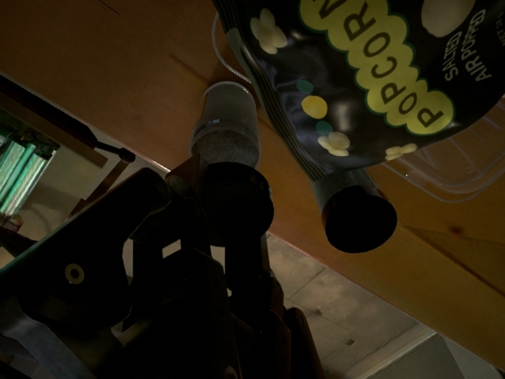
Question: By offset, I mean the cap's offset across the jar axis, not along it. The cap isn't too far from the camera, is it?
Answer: Yes, it is.
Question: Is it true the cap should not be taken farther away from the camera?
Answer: Yes
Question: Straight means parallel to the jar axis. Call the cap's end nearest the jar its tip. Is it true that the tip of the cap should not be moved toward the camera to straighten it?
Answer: Yes
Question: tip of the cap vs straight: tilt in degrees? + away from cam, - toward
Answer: -7°
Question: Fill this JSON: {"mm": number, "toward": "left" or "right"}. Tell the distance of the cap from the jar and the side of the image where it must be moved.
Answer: {"mm": 2.2, "toward": "left"}
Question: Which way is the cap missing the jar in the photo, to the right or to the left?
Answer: It's missing it to the right.
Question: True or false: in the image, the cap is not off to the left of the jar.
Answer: True
